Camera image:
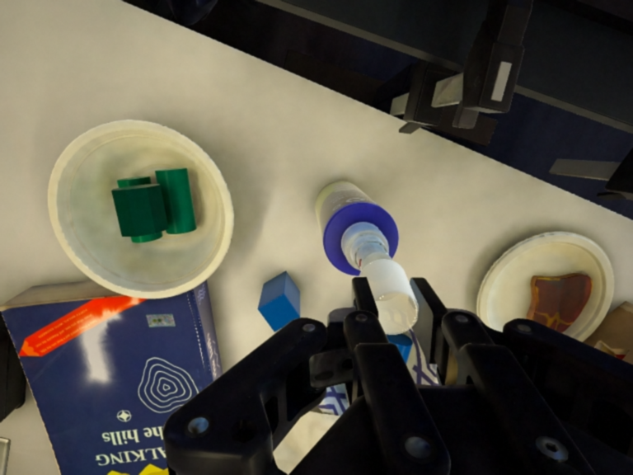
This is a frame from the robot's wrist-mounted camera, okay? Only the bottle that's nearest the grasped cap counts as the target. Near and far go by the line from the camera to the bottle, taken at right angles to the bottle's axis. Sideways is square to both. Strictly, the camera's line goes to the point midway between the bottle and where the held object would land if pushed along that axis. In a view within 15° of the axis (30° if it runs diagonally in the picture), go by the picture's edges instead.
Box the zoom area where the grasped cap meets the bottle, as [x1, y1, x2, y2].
[310, 230, 420, 340]
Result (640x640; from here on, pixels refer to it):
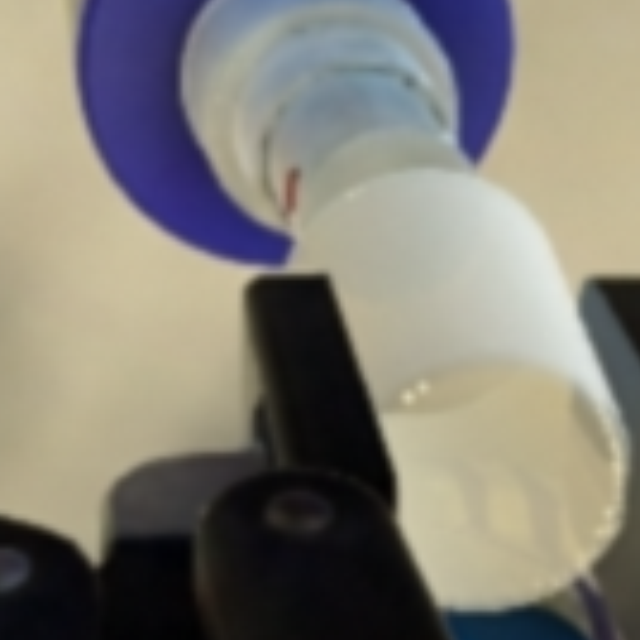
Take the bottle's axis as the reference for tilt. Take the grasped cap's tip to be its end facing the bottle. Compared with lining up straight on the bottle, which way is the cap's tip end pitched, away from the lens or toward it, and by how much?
Toward the lens, 2°
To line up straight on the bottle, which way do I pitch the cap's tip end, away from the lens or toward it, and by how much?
Away from the lens, 2°
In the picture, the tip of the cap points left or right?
right
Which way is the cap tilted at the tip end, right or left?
Right
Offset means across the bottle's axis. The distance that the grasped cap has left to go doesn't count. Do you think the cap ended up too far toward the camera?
No
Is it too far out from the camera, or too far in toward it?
Too far out from the camera, 4.1 mm.
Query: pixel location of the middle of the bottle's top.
[392, 217]
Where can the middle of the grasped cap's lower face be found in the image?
[418, 298]
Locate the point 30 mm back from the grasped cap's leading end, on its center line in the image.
[485, 479]
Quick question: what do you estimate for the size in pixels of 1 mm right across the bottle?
11.0
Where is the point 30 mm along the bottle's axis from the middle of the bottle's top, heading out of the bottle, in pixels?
[472, 352]
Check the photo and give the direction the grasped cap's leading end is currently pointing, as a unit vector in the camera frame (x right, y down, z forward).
[0.01, -0.33, 0.94]
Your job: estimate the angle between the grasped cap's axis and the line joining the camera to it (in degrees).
28°
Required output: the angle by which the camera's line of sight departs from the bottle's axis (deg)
23°
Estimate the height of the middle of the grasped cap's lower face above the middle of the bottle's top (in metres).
0.0086 m
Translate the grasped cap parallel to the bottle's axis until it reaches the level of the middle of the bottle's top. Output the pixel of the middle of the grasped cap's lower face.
[398, 262]
